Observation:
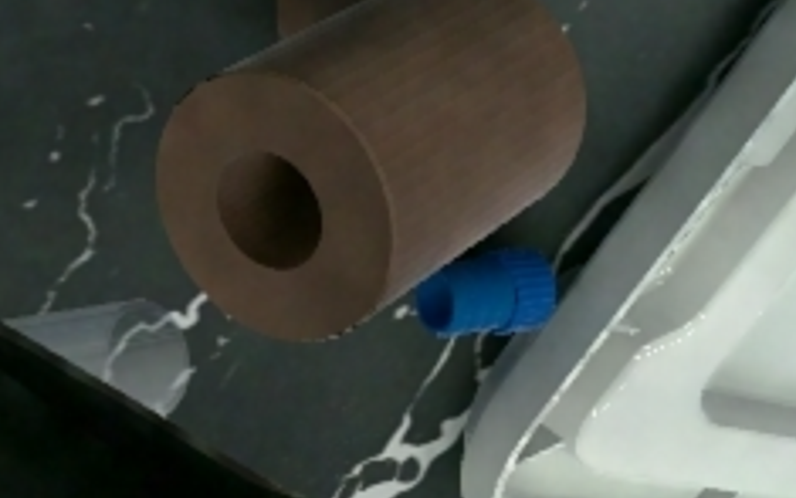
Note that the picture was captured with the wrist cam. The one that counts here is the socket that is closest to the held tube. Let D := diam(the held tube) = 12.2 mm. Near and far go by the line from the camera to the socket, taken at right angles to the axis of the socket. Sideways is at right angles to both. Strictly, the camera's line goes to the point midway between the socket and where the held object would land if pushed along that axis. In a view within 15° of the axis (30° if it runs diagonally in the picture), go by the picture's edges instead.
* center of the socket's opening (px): (268,210)
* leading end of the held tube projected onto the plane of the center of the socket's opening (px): (231,303)
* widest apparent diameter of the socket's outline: 127 px
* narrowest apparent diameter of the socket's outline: 96 px
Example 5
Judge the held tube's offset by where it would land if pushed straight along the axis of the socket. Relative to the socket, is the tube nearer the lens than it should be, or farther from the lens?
Farther
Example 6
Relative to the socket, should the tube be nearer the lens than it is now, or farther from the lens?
Nearer
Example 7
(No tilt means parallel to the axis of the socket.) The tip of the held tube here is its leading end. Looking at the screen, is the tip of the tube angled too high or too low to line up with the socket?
Too low
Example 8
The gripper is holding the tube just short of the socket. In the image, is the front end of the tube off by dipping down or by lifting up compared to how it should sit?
down
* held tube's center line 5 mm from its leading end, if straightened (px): (114,378)
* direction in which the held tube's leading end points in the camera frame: [0.75, -0.13, 0.65]
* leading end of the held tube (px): (145,358)
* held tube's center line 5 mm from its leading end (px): (110,365)
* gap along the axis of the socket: 14.9 mm
